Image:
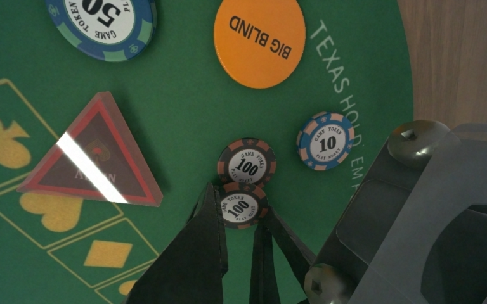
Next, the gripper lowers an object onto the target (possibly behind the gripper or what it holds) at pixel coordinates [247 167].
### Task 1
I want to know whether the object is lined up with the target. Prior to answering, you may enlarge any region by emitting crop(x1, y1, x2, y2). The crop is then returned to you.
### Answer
crop(140, 90, 310, 260)
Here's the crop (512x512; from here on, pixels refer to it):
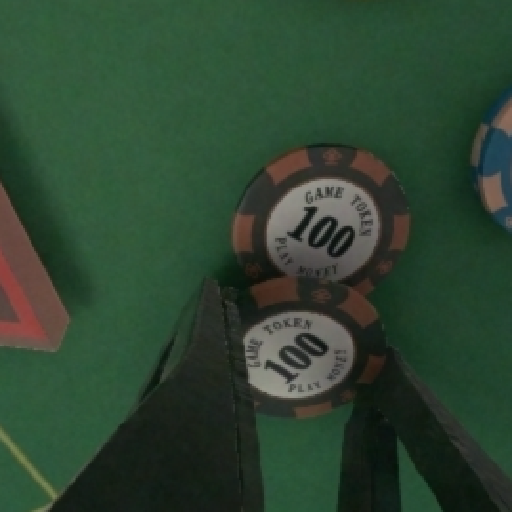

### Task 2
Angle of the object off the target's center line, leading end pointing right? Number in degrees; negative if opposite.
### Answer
8

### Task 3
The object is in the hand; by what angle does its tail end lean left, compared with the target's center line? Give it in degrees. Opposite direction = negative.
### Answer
8

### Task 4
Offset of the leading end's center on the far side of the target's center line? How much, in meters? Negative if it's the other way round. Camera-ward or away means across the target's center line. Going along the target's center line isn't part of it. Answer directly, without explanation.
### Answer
0.0211

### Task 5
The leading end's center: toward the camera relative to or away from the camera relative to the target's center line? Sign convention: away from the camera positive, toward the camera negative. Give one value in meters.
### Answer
0.0211

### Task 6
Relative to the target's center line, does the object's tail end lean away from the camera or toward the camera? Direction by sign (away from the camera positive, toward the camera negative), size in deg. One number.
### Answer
5

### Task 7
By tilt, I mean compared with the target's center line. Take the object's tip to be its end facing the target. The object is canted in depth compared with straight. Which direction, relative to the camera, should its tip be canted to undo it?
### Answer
Away from the camera

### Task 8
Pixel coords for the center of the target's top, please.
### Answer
[324, 233]

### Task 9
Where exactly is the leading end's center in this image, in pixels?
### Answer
[295, 346]

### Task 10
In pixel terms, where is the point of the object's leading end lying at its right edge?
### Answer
[382, 323]

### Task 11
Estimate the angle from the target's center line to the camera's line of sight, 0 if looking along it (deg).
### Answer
29 degrees

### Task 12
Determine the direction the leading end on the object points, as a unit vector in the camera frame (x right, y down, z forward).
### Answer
[-0.08, -0.47, 0.88]

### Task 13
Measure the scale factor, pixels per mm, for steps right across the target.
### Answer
4.6

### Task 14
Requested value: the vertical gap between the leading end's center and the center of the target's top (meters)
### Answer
0.0059 m

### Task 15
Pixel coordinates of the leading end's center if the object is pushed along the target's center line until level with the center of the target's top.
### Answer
[291, 330]

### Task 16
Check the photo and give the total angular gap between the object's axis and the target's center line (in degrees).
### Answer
9 degrees
